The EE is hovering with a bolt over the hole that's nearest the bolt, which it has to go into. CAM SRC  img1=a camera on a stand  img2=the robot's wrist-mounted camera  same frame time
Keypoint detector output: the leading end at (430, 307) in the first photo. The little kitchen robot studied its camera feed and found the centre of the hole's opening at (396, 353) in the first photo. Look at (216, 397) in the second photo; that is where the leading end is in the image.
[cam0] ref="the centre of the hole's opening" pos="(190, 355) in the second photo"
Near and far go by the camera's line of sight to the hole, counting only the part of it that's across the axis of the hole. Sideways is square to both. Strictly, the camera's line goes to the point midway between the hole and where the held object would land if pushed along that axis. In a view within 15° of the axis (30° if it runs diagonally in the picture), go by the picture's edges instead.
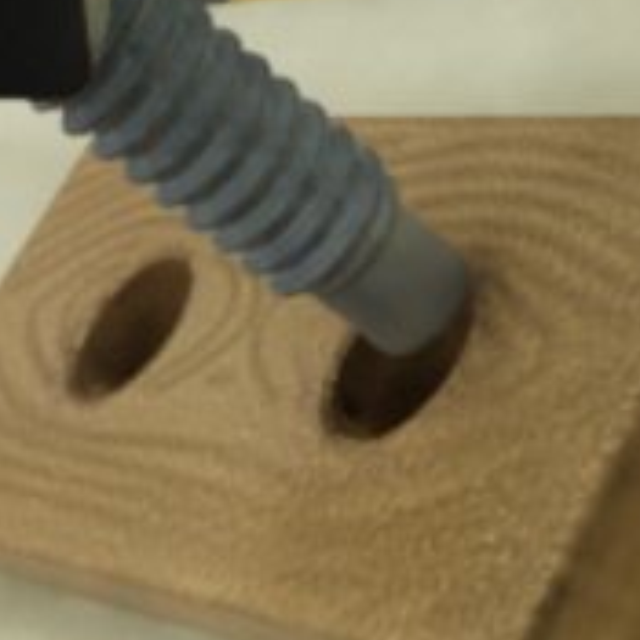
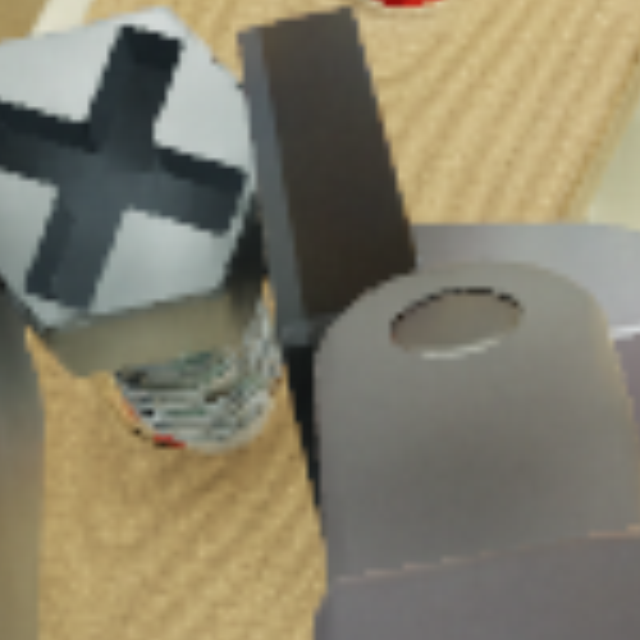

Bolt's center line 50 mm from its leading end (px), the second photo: (111, 178)
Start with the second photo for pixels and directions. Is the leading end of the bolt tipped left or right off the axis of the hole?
Left
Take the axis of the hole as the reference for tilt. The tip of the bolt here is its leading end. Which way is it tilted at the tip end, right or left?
left
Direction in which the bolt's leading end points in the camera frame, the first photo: [0.58, 0.57, 0.58]
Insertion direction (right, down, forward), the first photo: [0.56, 0.53, 0.64]
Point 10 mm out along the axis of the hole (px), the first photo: (288, 274)
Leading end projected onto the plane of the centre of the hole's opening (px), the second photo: (218, 399)
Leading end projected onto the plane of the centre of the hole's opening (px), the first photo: (437, 313)
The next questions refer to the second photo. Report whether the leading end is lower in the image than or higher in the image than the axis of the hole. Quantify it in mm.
Lower, 3 mm
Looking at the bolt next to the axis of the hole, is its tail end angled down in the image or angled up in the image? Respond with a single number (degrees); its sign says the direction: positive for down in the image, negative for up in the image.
-1.5
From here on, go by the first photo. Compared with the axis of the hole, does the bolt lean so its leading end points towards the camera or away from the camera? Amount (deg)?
Towards, 3.6 deg
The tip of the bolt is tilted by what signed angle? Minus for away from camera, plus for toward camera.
+3.6°
